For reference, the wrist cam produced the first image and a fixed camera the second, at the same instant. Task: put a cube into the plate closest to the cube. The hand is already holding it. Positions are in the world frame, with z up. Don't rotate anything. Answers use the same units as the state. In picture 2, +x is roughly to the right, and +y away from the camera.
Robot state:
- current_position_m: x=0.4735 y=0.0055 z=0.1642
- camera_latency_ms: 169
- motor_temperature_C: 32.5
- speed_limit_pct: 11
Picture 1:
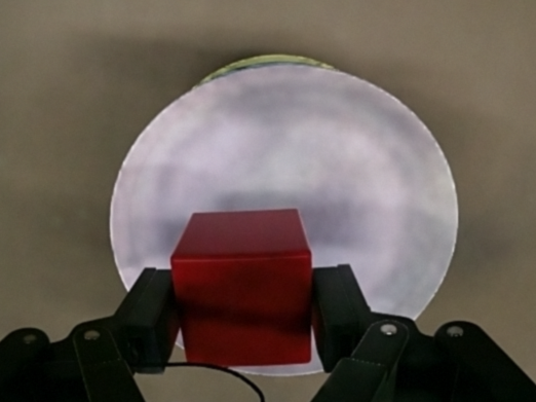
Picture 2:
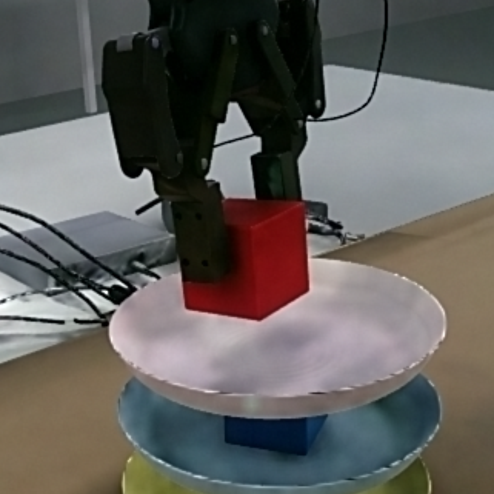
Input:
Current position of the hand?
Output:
x=0.4735 y=0.0055 z=0.1642
